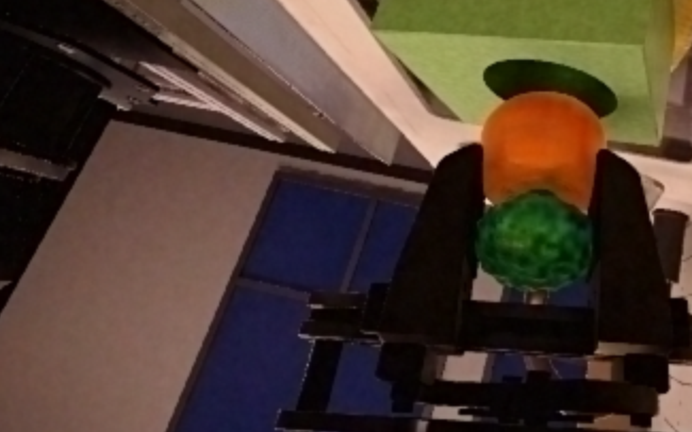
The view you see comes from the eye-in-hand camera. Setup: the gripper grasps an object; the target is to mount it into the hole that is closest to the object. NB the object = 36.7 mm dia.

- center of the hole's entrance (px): (549, 92)
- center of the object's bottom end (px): (544, 127)
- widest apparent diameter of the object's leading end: 111 px
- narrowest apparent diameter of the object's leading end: 71 px
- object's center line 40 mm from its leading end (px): (536, 249)
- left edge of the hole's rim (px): (482, 77)
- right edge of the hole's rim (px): (616, 108)
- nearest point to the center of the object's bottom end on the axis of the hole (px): (543, 118)
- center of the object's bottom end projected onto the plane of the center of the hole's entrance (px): (550, 102)
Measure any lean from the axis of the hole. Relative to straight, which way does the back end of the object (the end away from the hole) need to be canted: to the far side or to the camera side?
Far side
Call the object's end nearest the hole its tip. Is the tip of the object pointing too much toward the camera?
No
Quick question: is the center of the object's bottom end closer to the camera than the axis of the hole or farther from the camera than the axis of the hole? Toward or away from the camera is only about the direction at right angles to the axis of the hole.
farther
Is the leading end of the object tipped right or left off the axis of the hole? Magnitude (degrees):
left, 7 deg
